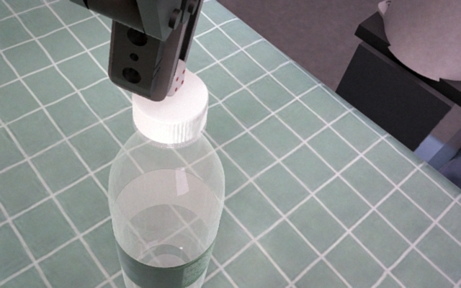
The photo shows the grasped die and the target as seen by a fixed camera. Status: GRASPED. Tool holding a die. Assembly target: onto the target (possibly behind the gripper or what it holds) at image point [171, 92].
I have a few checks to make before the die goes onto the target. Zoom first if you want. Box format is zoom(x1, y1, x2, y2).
zoom(80, 0, 250, 170)
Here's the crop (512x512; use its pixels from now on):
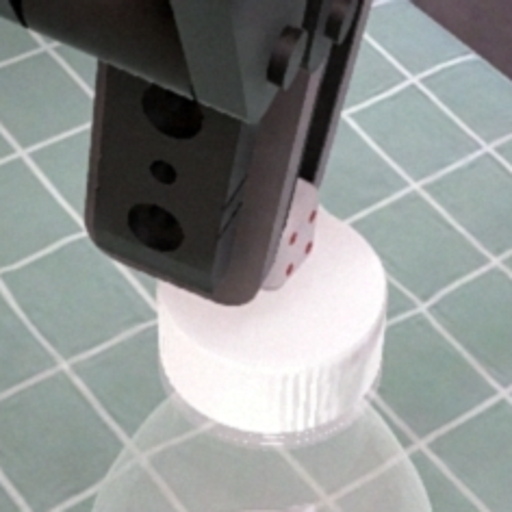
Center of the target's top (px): [274, 277]
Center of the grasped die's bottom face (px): [257, 259]
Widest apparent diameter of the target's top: 230 px
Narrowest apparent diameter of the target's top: 169 px
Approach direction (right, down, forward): [-0.14, 0.57, 0.81]
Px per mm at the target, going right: 7.8
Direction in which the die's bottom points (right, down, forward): [-0.18, 0.65, 0.74]
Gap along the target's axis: 4 mm
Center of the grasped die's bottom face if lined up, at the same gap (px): [275, 256]
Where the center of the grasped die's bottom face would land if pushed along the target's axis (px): [257, 280]
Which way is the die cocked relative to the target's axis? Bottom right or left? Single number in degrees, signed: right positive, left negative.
-2.7
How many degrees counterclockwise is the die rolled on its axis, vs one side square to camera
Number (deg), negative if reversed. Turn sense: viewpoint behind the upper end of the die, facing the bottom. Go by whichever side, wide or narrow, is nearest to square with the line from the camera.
-26.2
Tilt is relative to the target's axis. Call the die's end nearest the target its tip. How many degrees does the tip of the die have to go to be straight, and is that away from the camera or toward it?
5.5°, away from the camera
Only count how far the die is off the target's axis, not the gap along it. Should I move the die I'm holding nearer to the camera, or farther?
I should move it farther.
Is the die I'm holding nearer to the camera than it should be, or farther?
It's nearer than it should be.
